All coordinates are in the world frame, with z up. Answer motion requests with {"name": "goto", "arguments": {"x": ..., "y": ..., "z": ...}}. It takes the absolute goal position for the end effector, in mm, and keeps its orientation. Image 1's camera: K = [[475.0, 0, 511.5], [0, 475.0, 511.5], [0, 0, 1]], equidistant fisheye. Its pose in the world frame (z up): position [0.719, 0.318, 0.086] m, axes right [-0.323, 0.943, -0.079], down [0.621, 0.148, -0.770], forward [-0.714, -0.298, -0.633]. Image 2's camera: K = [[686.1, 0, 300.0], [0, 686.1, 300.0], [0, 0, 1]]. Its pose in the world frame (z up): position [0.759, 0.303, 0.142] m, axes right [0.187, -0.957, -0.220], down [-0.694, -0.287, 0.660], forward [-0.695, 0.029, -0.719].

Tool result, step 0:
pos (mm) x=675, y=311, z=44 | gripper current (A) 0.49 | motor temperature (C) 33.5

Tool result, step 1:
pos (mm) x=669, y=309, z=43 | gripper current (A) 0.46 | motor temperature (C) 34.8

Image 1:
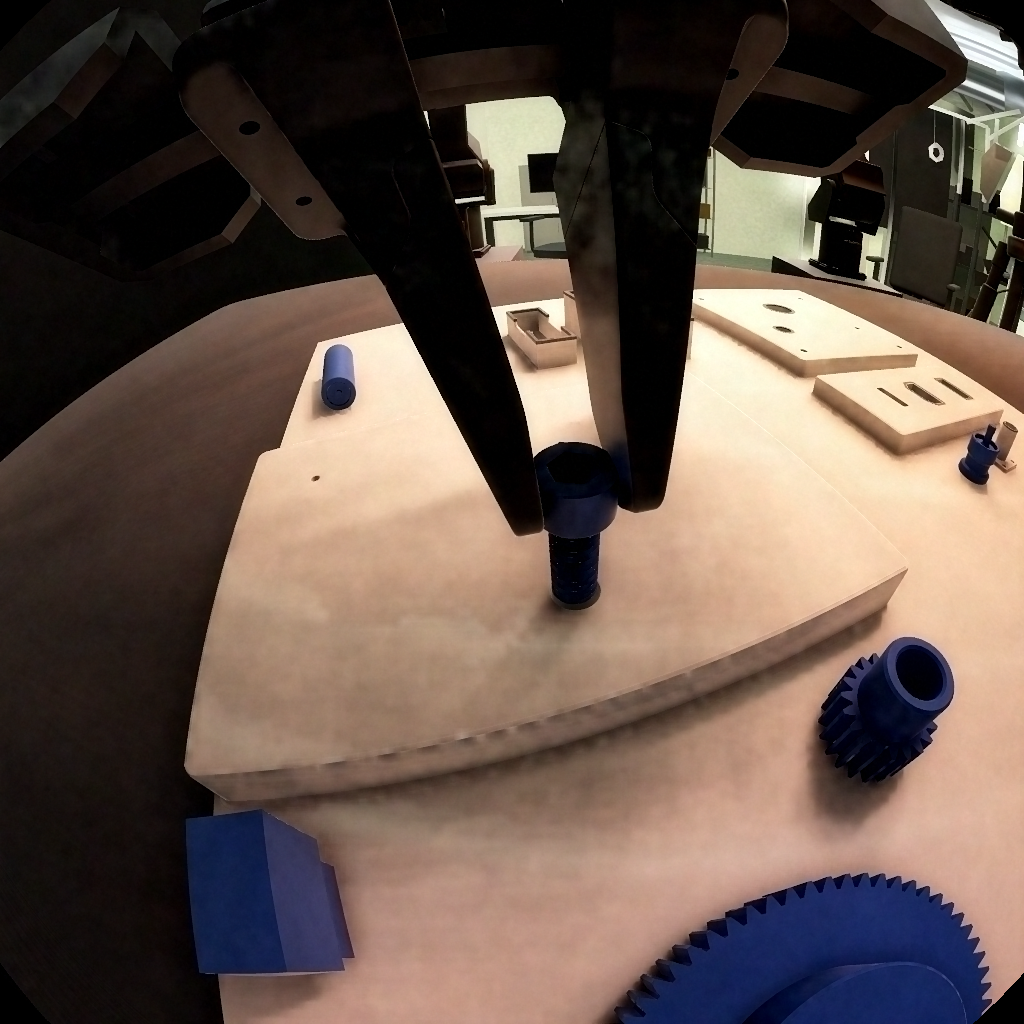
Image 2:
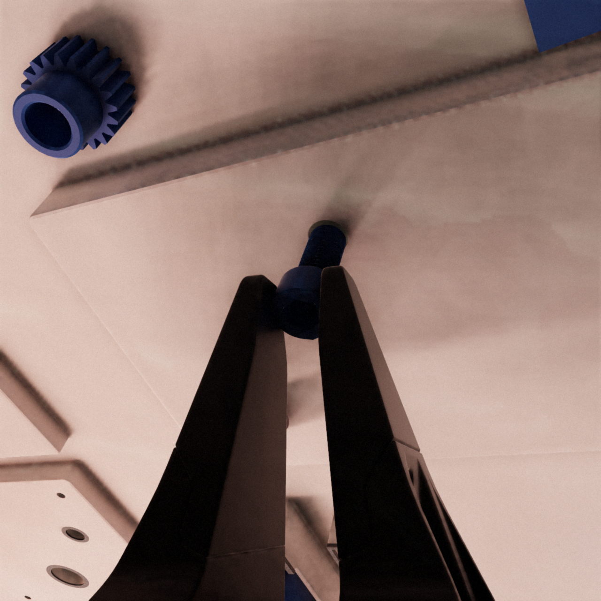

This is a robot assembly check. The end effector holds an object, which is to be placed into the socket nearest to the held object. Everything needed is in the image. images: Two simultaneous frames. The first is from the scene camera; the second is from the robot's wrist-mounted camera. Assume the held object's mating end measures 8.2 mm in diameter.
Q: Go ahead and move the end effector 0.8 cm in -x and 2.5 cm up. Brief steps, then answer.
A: Now at x=669, y=309, z=43
Move by x=-8, y=0, z=25
x: 669 - 8 = 661
y: 309 + 0 = 309
z: 43 + 25 = 68
So: {"name": "goto", "arguments": {"x": 661, "y": 309, "z": 68}}

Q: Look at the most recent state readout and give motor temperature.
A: 34.8 C
